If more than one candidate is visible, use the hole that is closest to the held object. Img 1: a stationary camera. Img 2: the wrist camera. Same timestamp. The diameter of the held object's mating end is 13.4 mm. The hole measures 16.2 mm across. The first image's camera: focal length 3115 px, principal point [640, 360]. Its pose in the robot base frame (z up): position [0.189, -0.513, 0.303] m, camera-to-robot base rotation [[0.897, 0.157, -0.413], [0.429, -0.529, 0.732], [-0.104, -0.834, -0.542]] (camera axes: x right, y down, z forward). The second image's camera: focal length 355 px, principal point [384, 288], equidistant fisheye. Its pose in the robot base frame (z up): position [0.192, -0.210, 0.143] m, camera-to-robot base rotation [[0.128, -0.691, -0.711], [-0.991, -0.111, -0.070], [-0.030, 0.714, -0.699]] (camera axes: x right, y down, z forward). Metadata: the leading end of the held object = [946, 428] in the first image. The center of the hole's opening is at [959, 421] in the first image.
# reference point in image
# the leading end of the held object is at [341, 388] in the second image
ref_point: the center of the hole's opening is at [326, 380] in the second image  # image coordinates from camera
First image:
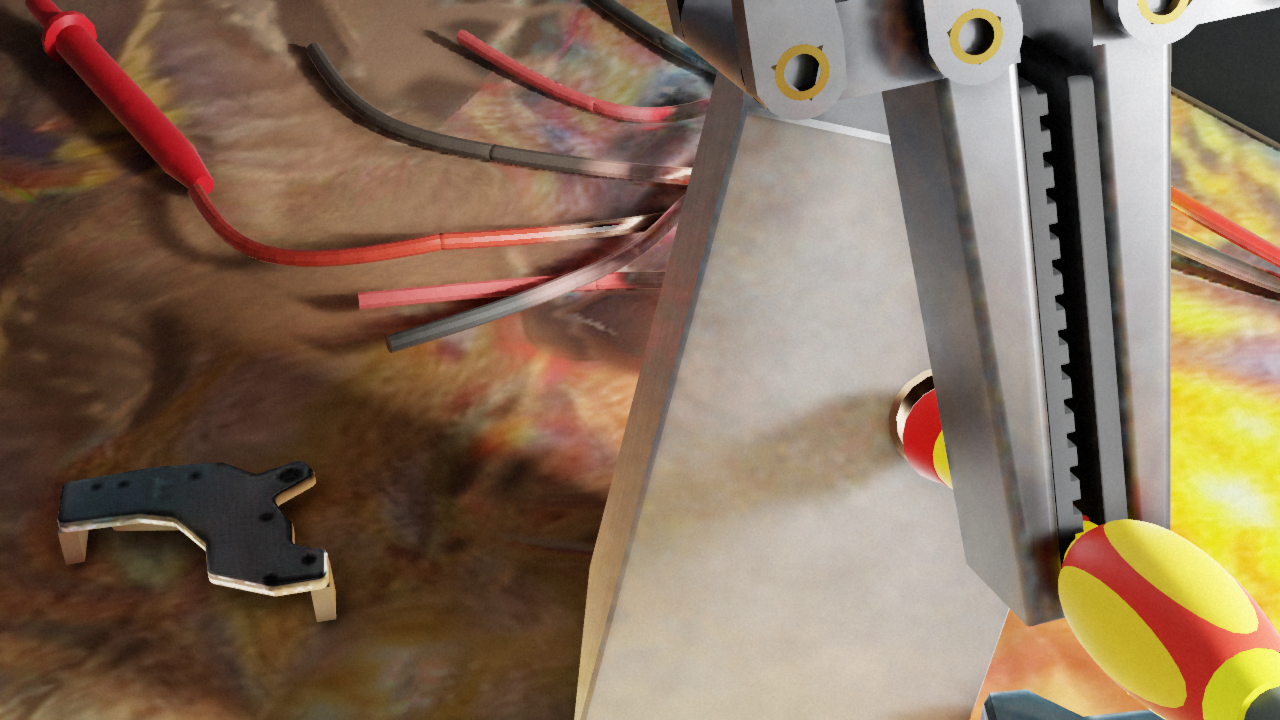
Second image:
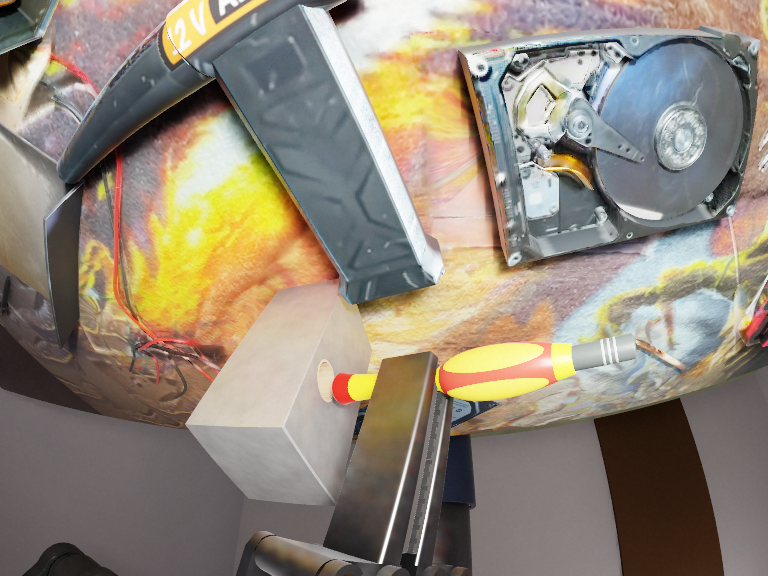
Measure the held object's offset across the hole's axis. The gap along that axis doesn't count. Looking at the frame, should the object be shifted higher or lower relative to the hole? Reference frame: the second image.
Higher

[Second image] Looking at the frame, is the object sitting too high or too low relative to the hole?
Too low

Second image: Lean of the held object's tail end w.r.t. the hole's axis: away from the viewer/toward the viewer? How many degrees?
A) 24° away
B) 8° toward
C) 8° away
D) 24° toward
D

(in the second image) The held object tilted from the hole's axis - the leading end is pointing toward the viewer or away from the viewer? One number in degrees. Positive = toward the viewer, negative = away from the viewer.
-24
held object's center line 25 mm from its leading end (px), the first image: [1021, 494]
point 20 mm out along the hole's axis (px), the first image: [965, 511]
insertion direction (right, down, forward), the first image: [0.05, -0.55, 0.83]
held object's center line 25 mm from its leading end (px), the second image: [389, 385]
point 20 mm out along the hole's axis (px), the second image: [371, 376]
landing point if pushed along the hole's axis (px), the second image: [327, 389]
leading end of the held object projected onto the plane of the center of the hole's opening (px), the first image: [944, 400]

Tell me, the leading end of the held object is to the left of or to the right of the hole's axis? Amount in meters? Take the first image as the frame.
0.0017 m left
